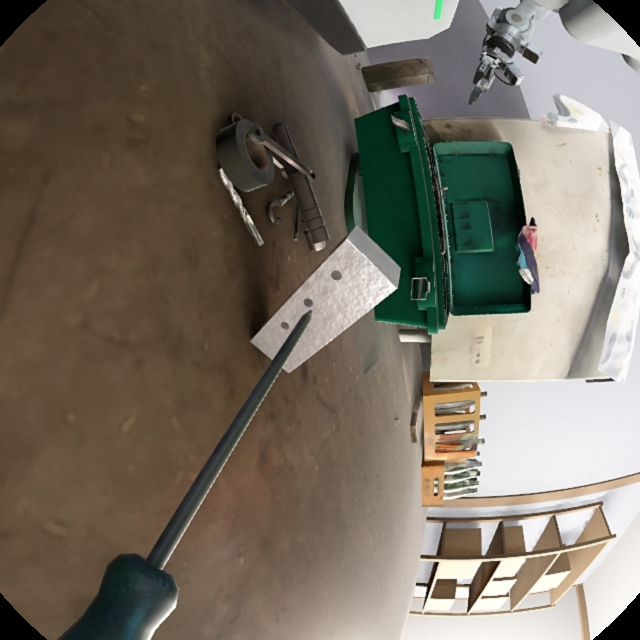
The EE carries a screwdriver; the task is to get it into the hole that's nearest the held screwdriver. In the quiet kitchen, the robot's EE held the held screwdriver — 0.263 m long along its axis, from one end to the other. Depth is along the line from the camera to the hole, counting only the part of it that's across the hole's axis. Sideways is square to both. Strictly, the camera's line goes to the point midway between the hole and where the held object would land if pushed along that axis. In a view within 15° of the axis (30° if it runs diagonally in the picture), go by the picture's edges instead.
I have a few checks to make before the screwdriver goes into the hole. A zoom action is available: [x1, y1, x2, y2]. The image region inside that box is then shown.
[250, 280, 350, 380]
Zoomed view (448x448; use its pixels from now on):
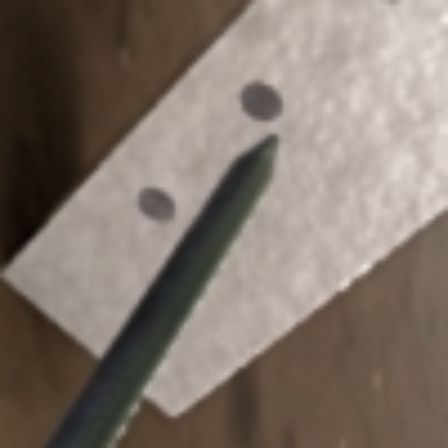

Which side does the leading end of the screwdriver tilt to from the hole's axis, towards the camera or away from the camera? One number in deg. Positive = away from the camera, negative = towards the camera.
0

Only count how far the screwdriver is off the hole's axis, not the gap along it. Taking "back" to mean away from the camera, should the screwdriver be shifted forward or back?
back

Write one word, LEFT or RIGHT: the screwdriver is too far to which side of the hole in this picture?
RIGHT

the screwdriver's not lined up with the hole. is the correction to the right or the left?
to the left

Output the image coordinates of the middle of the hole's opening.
(261, 102)

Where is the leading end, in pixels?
(273, 139)

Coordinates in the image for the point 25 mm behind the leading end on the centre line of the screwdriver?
(203, 249)

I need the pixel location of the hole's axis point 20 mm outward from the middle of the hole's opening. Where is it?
(209, 179)

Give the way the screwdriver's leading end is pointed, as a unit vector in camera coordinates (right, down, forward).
[0.31, -0.54, 0.79]

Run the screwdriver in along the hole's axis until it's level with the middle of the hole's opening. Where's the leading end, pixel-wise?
(298, 99)

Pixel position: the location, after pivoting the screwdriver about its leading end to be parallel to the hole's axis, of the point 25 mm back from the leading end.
(204, 250)

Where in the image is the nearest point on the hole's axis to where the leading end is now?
(234, 142)
